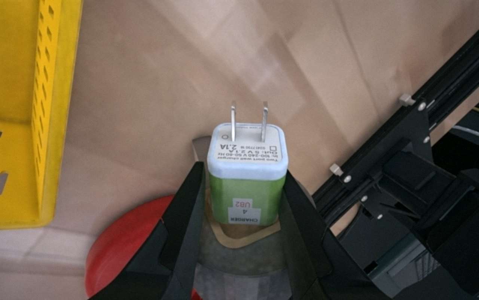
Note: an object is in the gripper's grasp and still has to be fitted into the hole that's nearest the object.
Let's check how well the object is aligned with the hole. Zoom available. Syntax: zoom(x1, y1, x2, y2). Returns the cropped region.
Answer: zoom(190, 70, 400, 280)
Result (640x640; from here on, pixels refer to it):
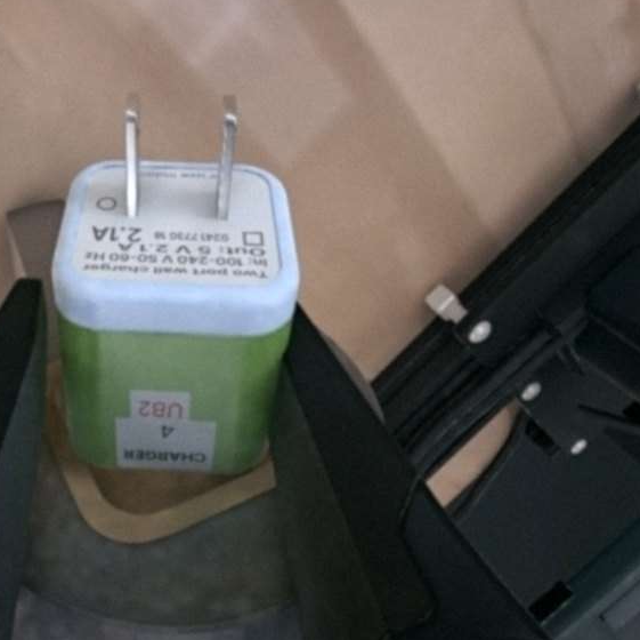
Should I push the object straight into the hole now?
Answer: Not yet. Tilt the object's back end 2° away from the camera, pivoting on its leading end. Twist it 29° counterclockwise, as seen from its back end. Then guide it straight in.
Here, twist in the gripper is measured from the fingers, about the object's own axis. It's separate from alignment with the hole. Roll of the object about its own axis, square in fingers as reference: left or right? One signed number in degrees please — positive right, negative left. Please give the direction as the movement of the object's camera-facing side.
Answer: -1
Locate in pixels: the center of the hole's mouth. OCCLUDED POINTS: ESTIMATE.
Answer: x=169, y=411
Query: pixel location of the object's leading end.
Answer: x=170, y=398
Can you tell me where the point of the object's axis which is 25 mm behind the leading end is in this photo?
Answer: x=174, y=293
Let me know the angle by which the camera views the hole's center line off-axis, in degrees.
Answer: 40
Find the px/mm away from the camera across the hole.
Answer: 4.4
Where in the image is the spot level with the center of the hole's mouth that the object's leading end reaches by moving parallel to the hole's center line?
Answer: x=169, y=411
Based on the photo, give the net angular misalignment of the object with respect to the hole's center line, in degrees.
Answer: 2
